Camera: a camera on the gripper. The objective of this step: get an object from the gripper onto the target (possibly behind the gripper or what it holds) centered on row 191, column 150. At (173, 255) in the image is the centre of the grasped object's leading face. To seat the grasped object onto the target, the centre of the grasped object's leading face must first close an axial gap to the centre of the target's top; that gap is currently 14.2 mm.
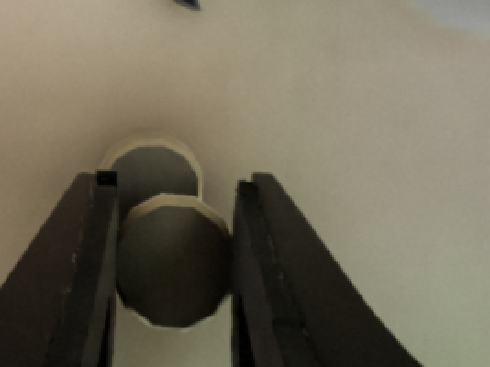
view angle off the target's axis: 27°
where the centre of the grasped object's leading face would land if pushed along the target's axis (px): (161, 203)

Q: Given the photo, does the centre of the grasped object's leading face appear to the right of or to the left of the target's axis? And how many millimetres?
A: right, 1.2 mm

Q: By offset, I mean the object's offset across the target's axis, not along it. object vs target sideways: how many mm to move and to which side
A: 1.2 mm, left

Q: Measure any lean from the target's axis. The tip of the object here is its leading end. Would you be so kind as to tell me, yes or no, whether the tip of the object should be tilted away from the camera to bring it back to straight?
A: No

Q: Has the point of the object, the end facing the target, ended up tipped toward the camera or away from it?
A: Away from it

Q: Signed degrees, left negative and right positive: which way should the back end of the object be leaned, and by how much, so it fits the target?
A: +3°

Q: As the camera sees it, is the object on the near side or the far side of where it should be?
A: the far side

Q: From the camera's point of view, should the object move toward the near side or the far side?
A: Toward the near side.
